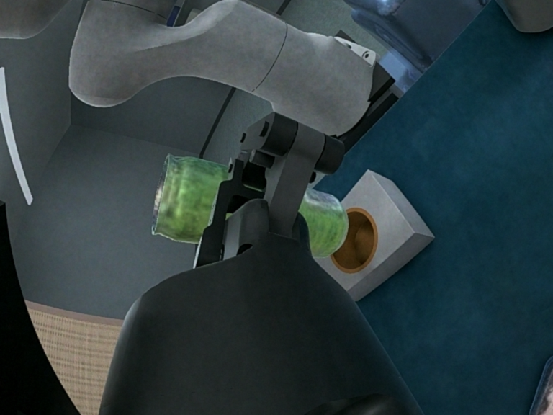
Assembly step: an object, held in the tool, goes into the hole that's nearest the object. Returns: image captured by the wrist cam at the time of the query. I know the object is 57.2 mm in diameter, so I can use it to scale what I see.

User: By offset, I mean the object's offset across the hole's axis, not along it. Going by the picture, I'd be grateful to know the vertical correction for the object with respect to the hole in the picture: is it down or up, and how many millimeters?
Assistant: Down, 9 mm
